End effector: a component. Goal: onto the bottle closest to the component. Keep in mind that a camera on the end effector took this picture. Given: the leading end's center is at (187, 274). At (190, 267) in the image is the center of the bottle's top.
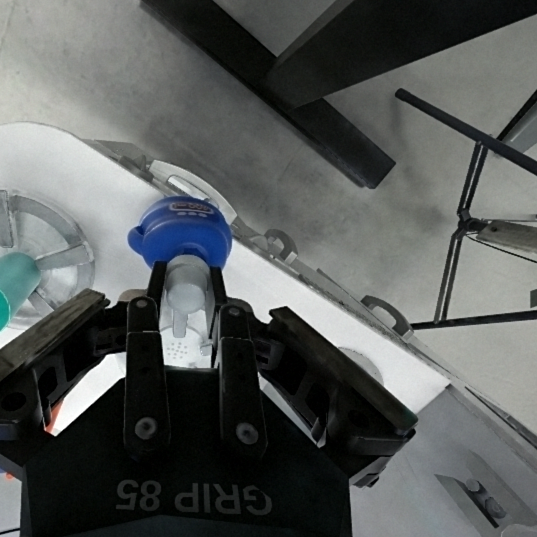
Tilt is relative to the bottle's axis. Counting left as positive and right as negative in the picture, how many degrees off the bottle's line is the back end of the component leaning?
4.5°
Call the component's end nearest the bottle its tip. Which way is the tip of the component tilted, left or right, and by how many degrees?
Right, 4.5 degrees
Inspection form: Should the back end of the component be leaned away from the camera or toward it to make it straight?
The back end should be leaned 9.3° toward the camera.
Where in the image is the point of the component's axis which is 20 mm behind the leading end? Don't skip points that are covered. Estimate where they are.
(185, 295)
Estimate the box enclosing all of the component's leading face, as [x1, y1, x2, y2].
[165, 254, 210, 292]
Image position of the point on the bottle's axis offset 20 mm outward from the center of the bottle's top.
(191, 281)
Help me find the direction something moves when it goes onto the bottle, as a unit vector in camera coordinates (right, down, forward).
[-0.05, -0.38, 0.92]
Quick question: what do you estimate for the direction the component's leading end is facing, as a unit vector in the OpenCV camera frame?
[0.02, -0.53, 0.85]
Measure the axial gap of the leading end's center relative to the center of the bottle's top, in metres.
0.009 m
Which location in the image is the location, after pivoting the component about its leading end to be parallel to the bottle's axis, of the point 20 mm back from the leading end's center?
(188, 289)
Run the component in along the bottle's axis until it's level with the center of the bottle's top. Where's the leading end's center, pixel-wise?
(187, 268)
